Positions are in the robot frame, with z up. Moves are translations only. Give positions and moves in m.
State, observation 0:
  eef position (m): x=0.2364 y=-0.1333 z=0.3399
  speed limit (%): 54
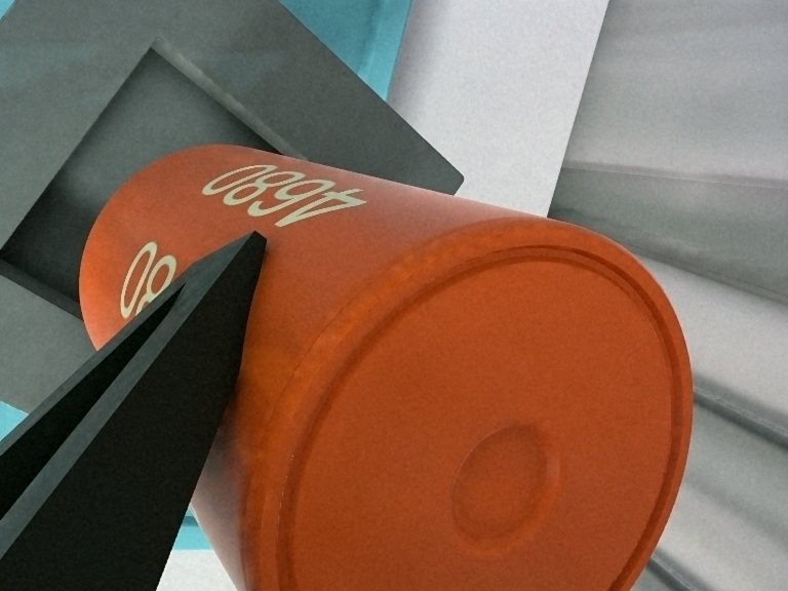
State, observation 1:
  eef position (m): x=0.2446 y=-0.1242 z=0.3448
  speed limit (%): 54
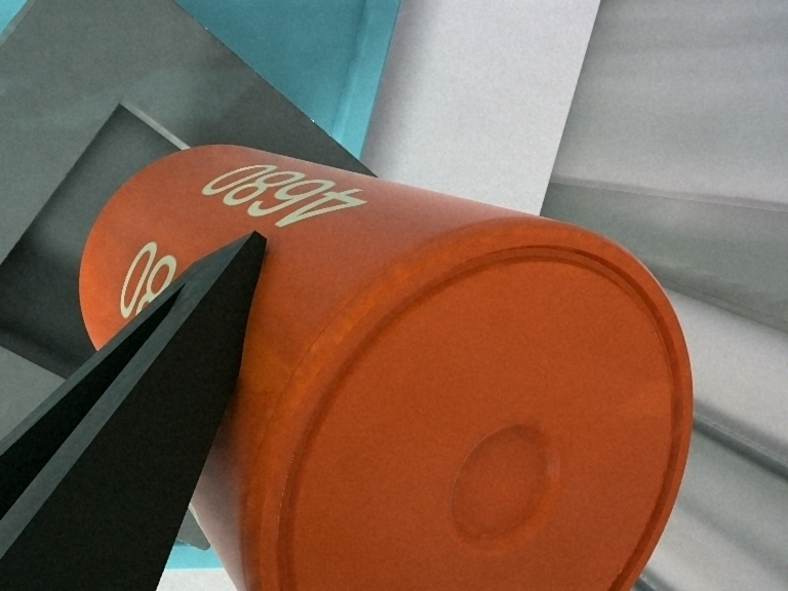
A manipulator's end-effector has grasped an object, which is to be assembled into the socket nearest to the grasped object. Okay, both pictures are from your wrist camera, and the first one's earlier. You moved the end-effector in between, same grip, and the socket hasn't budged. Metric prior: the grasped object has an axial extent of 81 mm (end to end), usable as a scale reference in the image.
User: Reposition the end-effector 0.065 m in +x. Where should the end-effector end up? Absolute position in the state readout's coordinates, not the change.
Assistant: x=0.3096 y=-0.1242 z=0.3448
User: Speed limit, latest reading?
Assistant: 54%
